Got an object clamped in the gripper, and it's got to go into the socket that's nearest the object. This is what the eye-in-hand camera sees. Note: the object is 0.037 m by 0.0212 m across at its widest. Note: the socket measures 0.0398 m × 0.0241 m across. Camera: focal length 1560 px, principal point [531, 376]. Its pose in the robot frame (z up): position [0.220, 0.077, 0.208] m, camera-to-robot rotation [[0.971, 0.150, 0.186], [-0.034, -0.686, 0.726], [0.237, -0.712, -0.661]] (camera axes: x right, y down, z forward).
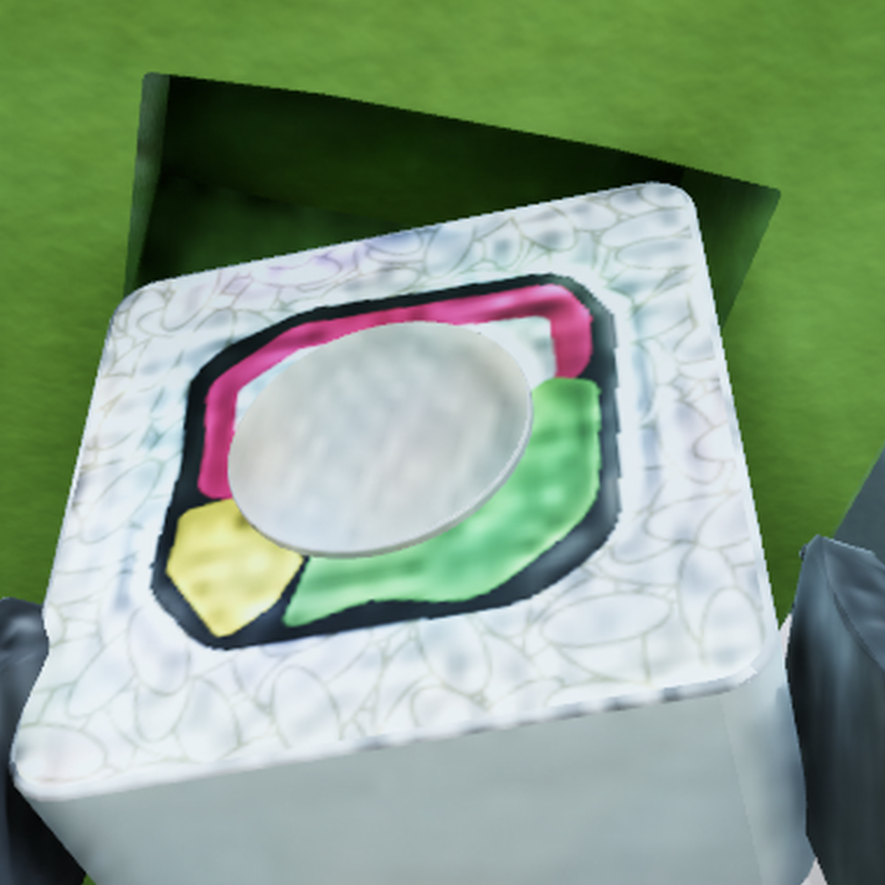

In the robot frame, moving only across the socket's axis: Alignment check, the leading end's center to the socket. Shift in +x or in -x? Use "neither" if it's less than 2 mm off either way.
neither
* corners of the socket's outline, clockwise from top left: [144, 60], [787, 180], [672, 442], [117, 357]

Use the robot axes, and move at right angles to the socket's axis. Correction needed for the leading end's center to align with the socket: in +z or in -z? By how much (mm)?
4.6 mm +z
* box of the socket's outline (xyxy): [117, 60, 787, 442]

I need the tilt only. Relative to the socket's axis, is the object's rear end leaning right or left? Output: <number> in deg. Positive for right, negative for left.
0.6

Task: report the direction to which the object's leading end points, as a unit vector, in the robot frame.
[-0.01, 1.00, -0.01]

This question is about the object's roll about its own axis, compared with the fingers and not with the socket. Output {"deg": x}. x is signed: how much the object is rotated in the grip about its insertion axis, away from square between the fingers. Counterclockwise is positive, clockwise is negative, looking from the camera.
{"deg": 11.4}

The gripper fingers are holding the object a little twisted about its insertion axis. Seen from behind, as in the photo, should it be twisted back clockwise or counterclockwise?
Clockwise

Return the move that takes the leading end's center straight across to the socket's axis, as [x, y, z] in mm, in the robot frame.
[-0.7, 0.0, 4.6]
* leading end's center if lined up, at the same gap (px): [438, 292]
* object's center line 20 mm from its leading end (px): [435, 578]

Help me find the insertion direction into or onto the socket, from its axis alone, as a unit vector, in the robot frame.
[0.00, 1.00, 0.00]
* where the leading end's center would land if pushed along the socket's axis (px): [436, 325]

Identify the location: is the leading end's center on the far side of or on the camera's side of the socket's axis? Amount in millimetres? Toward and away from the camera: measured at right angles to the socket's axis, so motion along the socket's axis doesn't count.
4.6 mm to the far side
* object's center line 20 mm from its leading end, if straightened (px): [432, 578]
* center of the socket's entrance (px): [438, 273]

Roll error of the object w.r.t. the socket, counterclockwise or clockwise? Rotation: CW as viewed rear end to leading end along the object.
counterclockwise

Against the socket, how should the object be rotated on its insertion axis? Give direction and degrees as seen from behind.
Clockwise 26.2°
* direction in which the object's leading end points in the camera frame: [-0.04, -0.68, 0.73]

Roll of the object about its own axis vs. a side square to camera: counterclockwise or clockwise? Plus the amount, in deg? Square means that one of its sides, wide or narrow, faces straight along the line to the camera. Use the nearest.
14.7° counterclockwise
